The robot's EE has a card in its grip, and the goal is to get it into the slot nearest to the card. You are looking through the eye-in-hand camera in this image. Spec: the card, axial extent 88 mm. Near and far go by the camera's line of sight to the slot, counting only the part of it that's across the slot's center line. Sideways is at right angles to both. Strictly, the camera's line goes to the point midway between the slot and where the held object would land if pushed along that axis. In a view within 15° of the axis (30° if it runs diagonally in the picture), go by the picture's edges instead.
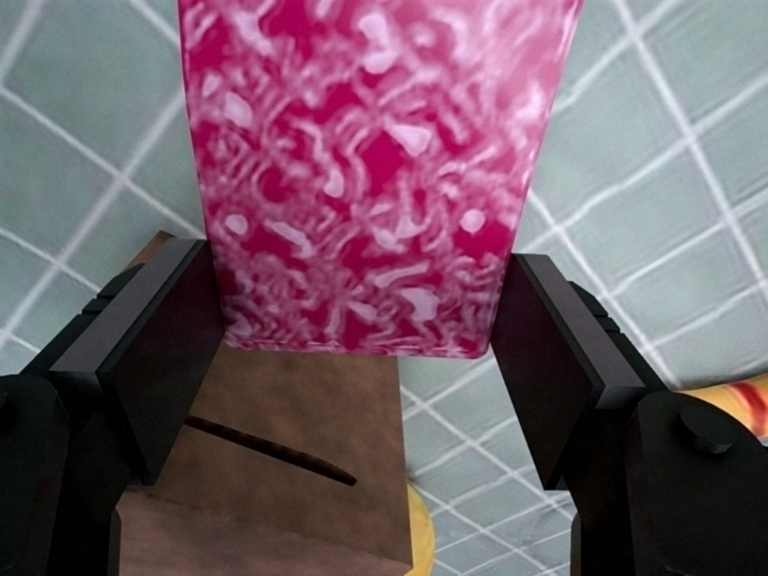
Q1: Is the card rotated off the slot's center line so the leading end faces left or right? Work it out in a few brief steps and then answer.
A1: Leading end at [357, 354]
50 mm back along its center line: [377, 114]
If it were straight, that would be at [512, 165]
The difference has a component of 135.3 px left
At about 6.16 px/mm, that's 135.3 / 6.16 = 22.0 mm
Its back end leans asin(22.0 / 50) = 26° that way, so its leading end points right
Final answer: Right

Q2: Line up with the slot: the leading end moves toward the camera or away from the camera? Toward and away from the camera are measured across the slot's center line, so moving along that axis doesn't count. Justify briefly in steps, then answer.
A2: Leading end at [357, 354], slot at [254, 441]
Gap along the axis ≈ 40.1 mm
Pushed straight in, it lands at [279, 449]
Its miss has a component of 9.3 px away from the camera
Scale that way ≈ 3.34 px/mm
Offset = 9.3 / 3.34 = 2.8 mm
Final answer: Toward

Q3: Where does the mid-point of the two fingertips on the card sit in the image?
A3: [361, 294]

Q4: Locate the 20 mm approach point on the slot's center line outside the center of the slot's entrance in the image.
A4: [288, 396]

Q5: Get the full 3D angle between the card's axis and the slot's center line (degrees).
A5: 27 deg
